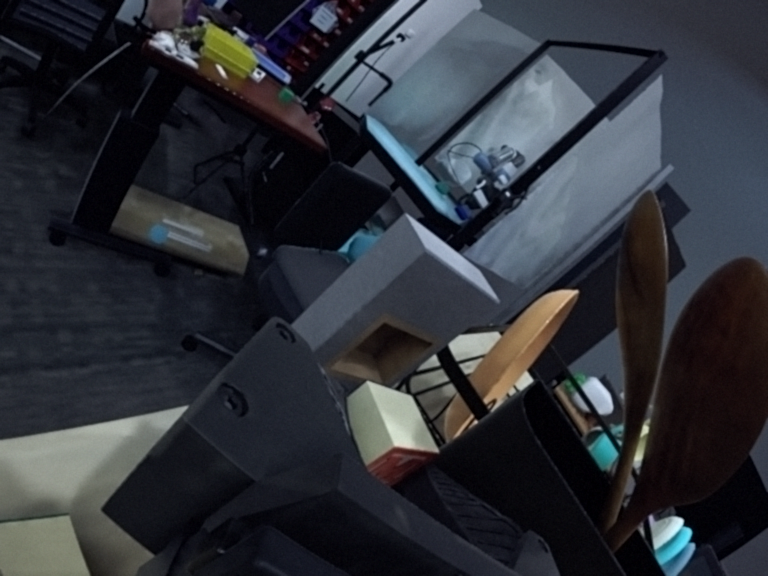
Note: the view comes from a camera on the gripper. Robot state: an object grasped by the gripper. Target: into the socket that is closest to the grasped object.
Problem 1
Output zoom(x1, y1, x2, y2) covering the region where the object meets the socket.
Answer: zoom(190, 260, 490, 560)
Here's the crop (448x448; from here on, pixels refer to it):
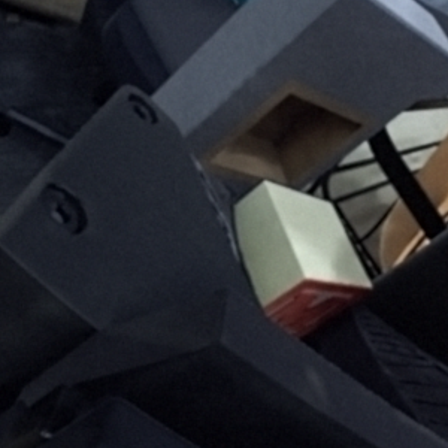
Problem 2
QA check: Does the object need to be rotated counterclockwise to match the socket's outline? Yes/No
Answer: Yes
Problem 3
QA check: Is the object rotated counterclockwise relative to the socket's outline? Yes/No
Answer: No
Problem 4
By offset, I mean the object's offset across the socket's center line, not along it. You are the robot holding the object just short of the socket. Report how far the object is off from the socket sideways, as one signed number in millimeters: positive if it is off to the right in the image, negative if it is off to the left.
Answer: -14.0 mm
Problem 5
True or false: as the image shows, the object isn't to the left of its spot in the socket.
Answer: False
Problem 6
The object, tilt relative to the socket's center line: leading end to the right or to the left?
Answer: Left
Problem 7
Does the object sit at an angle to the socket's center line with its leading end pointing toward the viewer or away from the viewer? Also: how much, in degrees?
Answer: Away, 3.0°
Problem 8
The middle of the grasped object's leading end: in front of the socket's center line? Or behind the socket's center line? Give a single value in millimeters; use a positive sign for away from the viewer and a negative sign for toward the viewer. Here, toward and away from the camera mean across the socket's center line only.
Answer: 5.4
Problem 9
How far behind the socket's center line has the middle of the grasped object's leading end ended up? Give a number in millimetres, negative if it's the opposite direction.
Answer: 5.4
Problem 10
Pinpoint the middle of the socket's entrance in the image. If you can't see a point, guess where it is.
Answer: (288, 143)
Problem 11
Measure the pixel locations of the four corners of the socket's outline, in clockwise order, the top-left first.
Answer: (208, 162), (290, 92), (363, 125), (286, 184)
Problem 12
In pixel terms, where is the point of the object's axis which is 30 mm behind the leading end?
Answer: (300, 314)
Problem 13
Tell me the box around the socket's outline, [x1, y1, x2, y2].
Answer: [208, 92, 363, 184]
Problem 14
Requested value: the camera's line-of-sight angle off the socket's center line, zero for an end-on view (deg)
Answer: 57.8°
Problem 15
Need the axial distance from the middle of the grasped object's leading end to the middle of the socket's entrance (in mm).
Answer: 17.7 mm
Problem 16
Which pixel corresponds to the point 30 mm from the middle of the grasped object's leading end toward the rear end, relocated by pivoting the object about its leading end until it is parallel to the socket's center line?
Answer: (293, 318)
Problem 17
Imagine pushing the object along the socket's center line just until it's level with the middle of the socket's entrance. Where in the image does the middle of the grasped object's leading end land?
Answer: (245, 168)
